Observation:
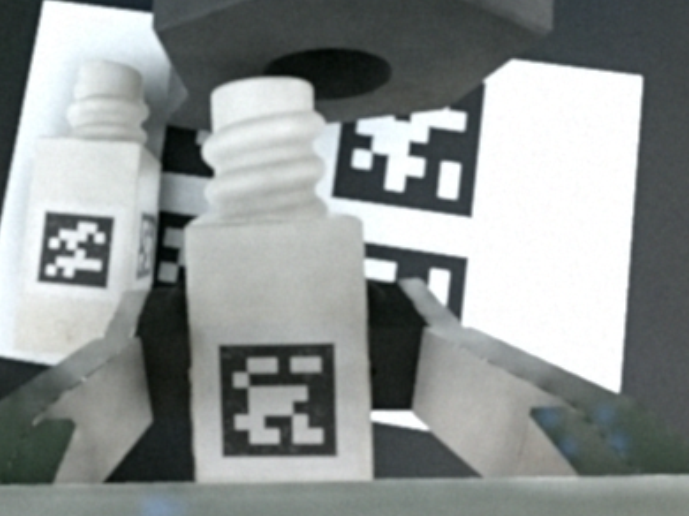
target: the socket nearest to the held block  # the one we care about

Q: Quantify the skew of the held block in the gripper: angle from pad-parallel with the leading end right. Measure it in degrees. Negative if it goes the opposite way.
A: 0
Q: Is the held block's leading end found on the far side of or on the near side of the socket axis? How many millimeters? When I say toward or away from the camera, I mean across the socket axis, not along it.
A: 3.1 mm to the near side
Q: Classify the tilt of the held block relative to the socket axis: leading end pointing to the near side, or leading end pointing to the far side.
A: near side
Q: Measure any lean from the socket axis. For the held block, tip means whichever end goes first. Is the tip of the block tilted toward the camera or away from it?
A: toward
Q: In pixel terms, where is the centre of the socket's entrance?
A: [323, 78]
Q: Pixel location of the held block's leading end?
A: [261, 91]
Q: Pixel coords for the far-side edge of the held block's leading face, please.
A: [263, 101]
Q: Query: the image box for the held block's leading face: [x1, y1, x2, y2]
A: [211, 76, 311, 102]
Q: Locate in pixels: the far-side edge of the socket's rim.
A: [318, 100]
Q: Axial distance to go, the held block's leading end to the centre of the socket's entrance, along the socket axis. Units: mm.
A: 4.0 mm
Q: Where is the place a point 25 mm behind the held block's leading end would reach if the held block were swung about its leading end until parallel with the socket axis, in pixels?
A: [253, 214]
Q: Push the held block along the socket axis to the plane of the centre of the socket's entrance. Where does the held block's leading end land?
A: [262, 71]
